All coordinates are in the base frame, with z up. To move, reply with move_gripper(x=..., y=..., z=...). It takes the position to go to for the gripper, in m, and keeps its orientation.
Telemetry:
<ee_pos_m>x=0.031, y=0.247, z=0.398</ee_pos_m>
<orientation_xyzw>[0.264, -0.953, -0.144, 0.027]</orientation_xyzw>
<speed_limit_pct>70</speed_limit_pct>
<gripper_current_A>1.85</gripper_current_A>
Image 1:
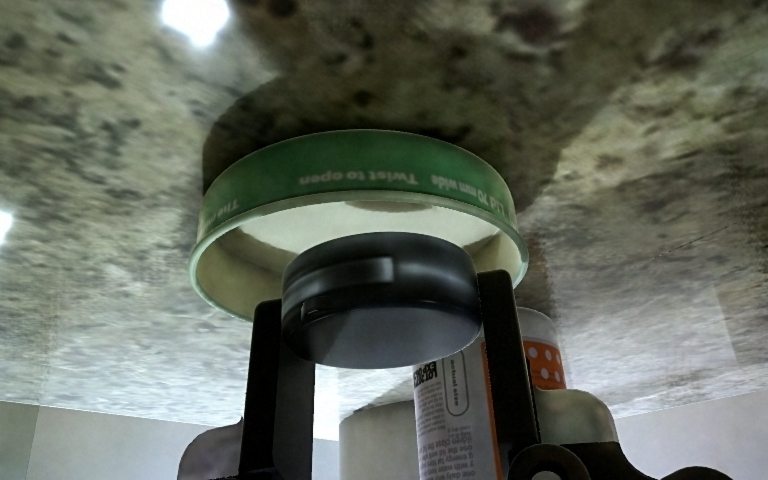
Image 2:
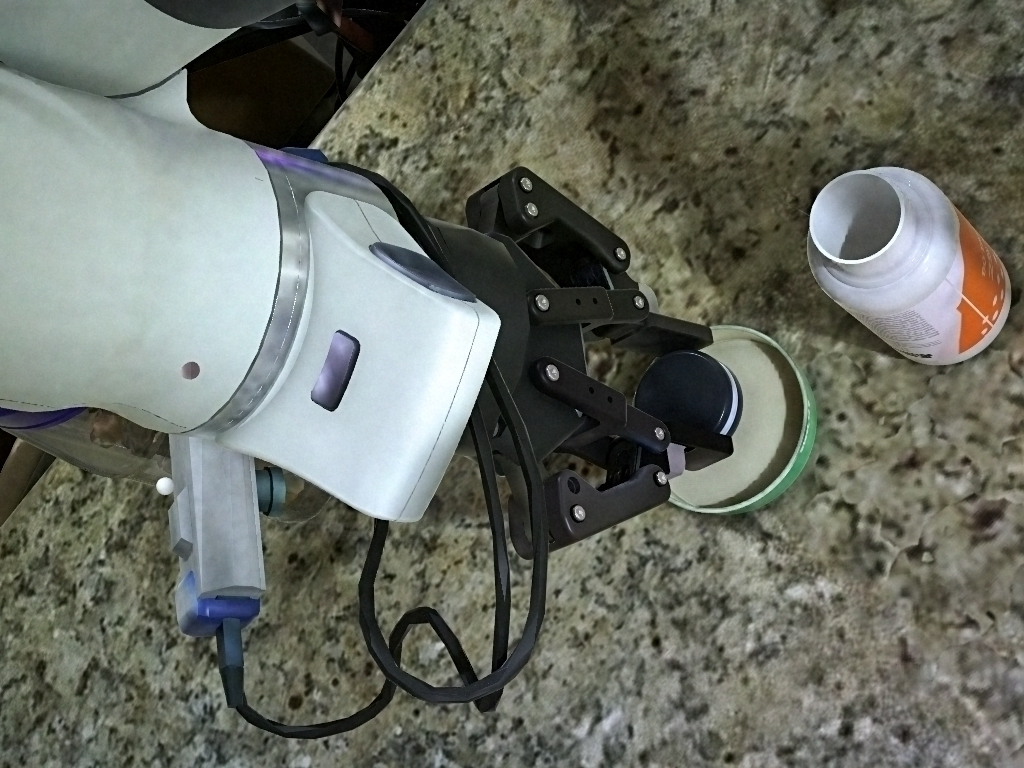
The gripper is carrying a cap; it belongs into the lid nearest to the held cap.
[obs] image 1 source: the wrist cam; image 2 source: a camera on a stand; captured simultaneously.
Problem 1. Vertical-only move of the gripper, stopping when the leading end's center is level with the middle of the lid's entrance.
move_gripper(x=0.031, y=0.247, z=0.396)

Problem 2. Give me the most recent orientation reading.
[0.264, -0.953, -0.144, 0.027]
